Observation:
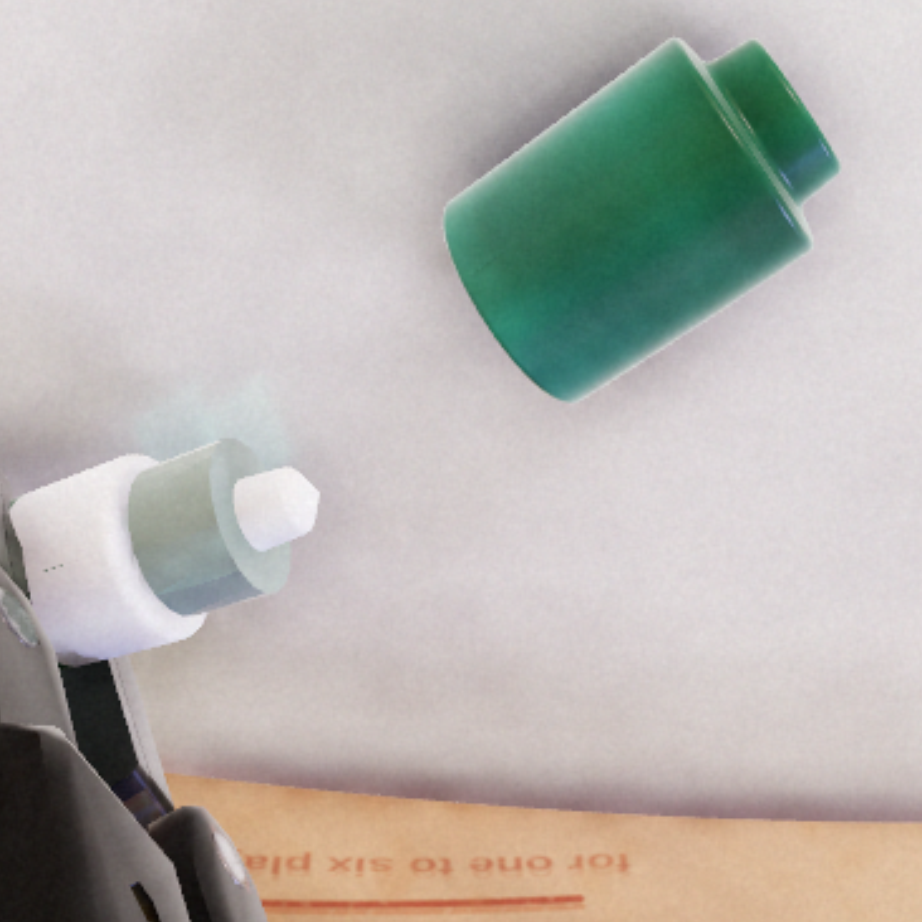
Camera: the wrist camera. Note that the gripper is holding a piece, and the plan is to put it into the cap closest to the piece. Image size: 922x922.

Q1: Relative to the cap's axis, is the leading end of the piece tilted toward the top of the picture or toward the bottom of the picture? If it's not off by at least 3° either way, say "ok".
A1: down
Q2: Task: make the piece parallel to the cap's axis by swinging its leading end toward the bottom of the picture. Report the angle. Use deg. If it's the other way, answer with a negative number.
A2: -12
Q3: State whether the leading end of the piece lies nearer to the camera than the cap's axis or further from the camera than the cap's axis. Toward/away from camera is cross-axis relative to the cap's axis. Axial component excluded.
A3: nearer
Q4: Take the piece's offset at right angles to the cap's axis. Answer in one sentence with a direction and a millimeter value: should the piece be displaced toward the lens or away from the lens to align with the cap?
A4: It should be displaced 3 mm away from the lens.
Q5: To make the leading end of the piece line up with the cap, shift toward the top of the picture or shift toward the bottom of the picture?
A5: up
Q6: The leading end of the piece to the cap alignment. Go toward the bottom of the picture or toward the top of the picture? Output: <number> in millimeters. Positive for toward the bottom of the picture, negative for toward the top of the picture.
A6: -5
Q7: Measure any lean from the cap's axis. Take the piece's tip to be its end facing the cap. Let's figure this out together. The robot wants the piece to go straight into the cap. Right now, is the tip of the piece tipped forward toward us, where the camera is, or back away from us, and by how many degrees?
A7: Back away from us, 9 degrees.
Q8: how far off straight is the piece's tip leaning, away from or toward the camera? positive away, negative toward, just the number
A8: +9°
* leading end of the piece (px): [319, 492]
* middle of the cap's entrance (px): [513, 301]
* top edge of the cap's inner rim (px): [454, 210]
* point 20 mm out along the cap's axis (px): [332, 421]
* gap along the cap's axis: 23 mm
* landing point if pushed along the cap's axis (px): [534, 359]
